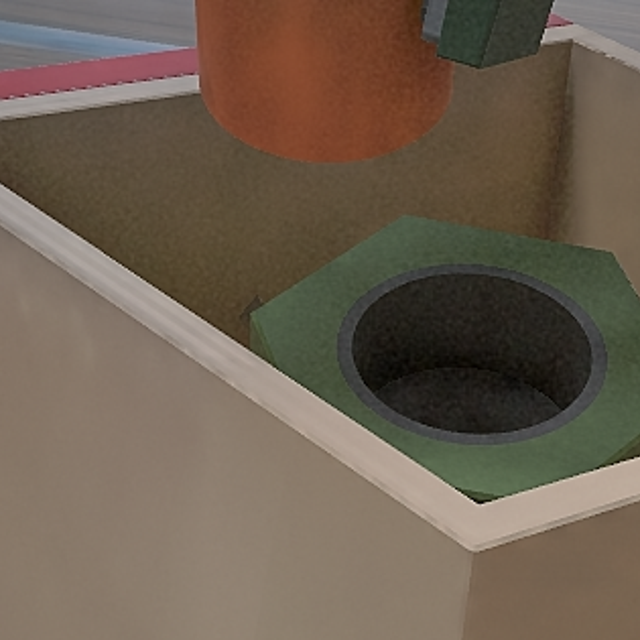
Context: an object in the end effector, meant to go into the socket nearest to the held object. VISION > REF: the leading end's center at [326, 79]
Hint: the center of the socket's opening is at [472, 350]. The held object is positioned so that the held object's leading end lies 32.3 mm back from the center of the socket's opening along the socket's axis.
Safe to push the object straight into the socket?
No. Tilt the object's rear end 4° farther from the camera, pivoting on its leading end. Shift the object 18.1 mm right and 6.0 mm closer to the camera. Then push it straight in.
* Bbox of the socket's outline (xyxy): [351, 273, 591, 434]
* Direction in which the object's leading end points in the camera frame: [-0.07, 0.65, 0.75]
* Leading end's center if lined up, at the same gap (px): [493, 124]
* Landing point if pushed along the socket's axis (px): [320, 307]
